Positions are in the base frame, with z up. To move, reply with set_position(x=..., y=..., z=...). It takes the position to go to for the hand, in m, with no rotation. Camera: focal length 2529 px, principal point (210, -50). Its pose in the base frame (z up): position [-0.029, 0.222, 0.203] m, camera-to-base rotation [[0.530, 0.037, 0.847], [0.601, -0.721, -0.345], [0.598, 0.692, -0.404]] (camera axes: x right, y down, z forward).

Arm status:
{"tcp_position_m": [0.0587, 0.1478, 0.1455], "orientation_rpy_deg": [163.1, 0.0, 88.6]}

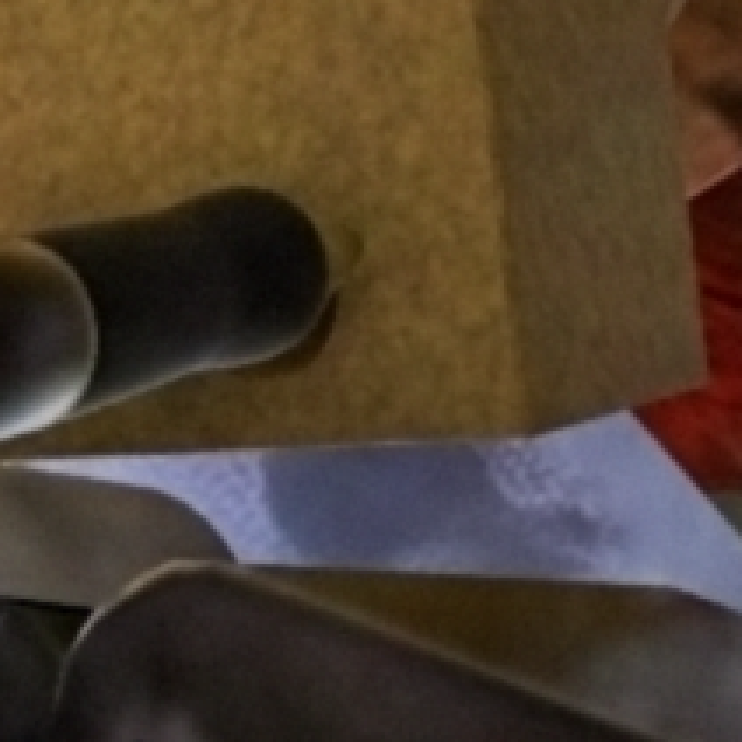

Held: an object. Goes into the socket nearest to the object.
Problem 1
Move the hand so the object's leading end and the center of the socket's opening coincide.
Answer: set_position(x=0.0608, y=0.1386, z=0.1420)
